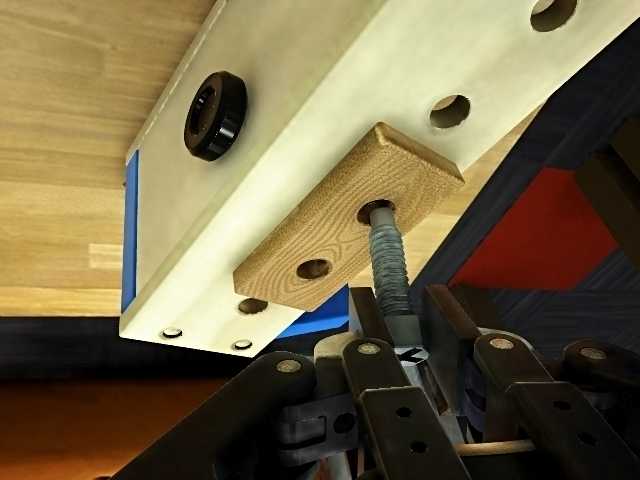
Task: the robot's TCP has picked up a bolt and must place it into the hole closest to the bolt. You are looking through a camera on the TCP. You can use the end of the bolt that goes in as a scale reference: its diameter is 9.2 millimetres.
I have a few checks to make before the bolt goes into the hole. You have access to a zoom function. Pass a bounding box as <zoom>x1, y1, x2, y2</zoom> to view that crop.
<zoom>320, 170, 460, 310</zoom>
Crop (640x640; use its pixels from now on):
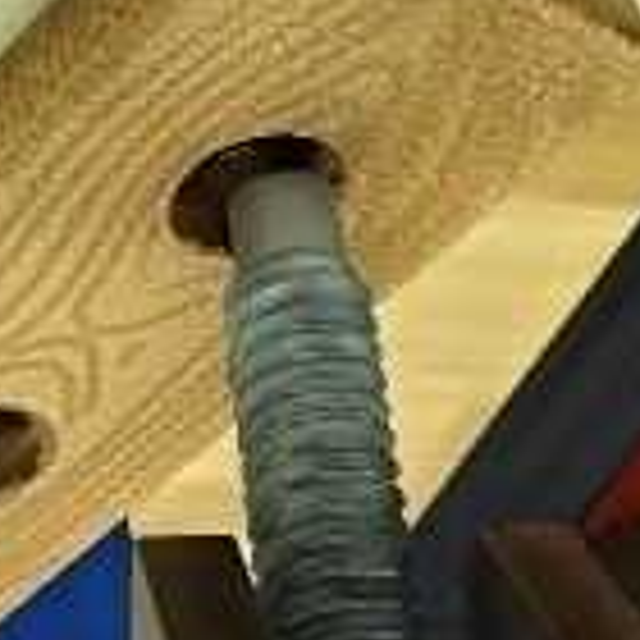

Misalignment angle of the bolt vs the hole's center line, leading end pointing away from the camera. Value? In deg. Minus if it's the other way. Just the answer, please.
-4

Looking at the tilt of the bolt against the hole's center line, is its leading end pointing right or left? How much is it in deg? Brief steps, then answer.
Leading end at (282, 198)
30 mm back along its center line: (331, 551)
If it were straight, that would be at (396, 521)
The difference has a component of 72.3 px left
At about 14.51 px/mm, that's 72.3 / 14.51 = 5.0 mm
Its back end leans asin(5.0 / 30) = 10° that way, so its leading end points right
=> right, 10°

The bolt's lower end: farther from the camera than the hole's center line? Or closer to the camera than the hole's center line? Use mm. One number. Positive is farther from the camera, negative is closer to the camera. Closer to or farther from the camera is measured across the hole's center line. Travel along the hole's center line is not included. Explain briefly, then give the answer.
Leading end at (282, 198), hole at (257, 197)
Gap along the axis ≈ 1.6 mm
Pushed straight in, it lands at (277, 183)
Its miss has a component of 6.4 px closer to the camera
Scale that way ≈ 8.12 px/mm
Offset = 6.4 / 8.12 = 0.8 mm
=> -0.8

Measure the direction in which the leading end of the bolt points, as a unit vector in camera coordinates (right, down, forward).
[-0.05, -0.85, 0.53]

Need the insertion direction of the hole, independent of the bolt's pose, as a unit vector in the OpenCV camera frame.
[-0.19, -0.77, 0.61]
